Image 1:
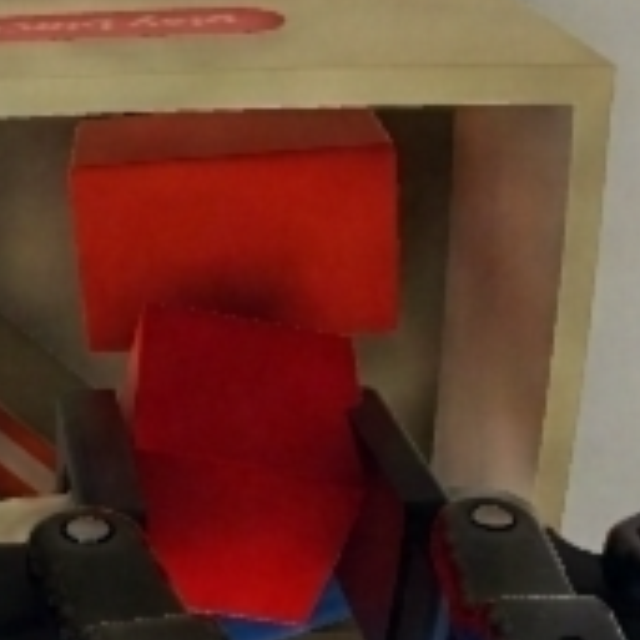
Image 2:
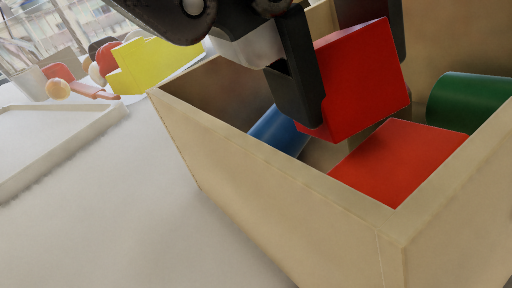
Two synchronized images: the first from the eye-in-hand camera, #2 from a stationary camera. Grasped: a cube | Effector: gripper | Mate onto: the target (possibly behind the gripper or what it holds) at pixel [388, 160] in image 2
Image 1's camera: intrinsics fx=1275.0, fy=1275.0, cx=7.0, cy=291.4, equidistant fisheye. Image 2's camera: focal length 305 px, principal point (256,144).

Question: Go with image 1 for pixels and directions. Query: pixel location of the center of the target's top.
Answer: (239,255)
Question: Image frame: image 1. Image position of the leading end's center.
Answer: (226,392)
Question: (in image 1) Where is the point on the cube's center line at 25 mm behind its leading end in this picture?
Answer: (226,523)
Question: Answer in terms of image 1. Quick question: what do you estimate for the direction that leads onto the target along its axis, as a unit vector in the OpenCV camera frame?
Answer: [0.10, -0.39, 0.91]
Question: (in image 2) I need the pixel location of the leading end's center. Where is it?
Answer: (348,119)
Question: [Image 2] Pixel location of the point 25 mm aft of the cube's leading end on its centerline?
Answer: (326,52)
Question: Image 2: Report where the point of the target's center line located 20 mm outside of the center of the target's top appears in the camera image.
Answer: (383,108)
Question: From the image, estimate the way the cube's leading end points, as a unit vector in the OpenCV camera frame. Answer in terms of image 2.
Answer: [0.39, 0.87, 0.29]
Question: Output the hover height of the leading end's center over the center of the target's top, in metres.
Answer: 0.0101 m
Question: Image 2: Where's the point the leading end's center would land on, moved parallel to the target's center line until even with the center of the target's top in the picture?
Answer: (352,141)
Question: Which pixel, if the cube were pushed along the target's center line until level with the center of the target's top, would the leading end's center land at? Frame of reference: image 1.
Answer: (223,361)
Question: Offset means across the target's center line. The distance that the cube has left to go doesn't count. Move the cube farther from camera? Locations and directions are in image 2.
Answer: No
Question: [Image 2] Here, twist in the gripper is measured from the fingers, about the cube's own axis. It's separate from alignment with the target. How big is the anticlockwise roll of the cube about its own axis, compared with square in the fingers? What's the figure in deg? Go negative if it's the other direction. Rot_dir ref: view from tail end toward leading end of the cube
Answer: -6
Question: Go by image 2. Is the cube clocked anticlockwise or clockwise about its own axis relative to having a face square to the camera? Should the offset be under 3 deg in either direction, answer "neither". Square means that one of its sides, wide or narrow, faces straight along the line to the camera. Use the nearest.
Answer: anticlockwise
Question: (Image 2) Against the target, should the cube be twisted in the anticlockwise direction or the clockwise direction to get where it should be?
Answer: anticlockwise
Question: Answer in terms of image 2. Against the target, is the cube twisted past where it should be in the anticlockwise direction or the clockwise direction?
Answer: clockwise
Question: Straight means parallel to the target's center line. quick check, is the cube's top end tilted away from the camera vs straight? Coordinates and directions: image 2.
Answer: yes
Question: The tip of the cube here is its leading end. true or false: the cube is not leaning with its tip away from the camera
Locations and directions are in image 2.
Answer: true
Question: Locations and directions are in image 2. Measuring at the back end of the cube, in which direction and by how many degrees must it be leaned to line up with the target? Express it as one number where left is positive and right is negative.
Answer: -9°
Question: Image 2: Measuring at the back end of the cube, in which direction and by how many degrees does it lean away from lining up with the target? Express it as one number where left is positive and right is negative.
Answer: +9°
